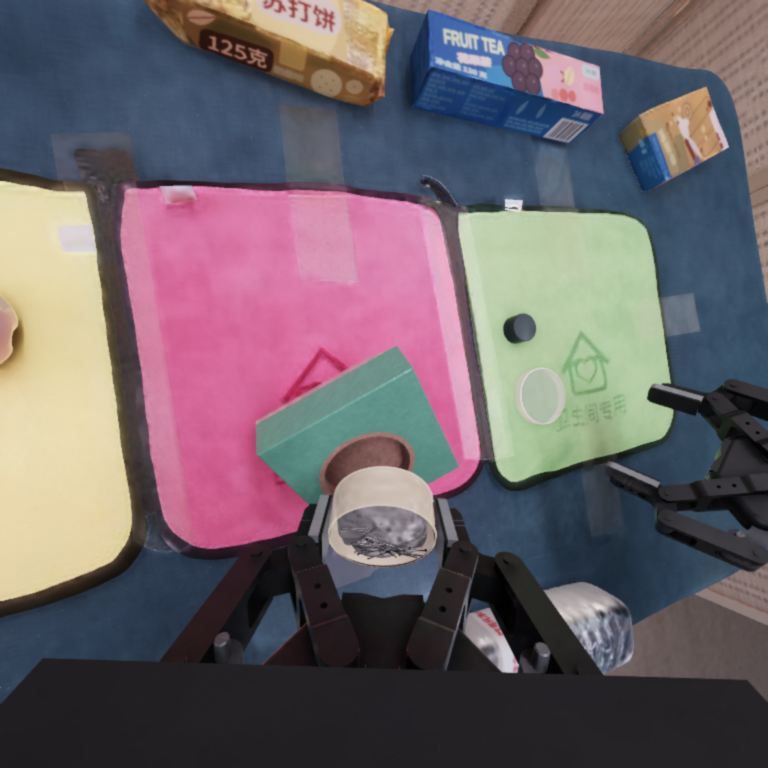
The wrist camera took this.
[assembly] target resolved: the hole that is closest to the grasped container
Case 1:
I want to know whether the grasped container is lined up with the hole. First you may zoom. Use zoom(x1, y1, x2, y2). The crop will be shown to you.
zoom(290, 360, 510, 580)
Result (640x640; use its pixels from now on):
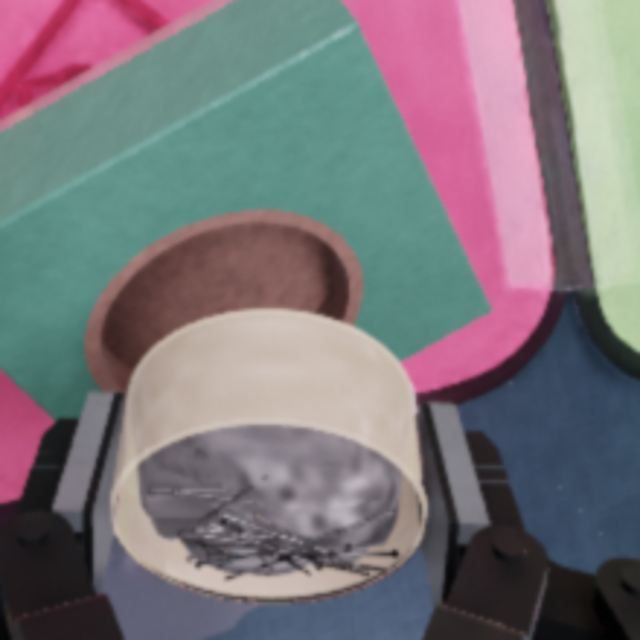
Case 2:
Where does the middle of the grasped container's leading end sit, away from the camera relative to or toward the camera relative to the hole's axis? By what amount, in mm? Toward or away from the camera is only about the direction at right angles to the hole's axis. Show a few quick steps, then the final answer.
Leading end at (271, 407), hole at (229, 322)
Gap along the axis ≈ 33.8 mm
Pushed straight in, it lands at (227, 290)
Its miss has a component of 30.0 px toward the camera
Scale that way ≈ 2.96 px/mm
Offset = 30.0 / 2.96 = 10.1 mm
So: Toward, 10.1 mm
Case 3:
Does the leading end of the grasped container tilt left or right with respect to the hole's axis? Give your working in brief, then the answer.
Leading end at (271, 407)
30 mm back along its center line: (268, 547)
If it were straight, that would be at (320, 538)
The difference has a component of 52.4 px left
At about 5.64 px/mm, that's 52.4 / 5.64 = 9.3 mm
Its back end leans asin(9.3 / 30) = 18° that way, so its leading end points right
So: Right
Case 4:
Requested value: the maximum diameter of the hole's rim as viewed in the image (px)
259 px
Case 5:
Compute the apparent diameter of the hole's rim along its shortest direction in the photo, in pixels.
173 px
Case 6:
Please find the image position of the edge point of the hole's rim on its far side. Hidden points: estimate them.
(257, 398)
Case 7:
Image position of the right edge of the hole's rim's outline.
(347, 274)
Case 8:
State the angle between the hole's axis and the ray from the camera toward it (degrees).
49°
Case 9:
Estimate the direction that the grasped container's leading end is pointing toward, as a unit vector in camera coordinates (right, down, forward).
[0.02, -0.57, 0.82]
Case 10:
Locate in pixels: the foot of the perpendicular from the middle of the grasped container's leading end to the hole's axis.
(272, 439)
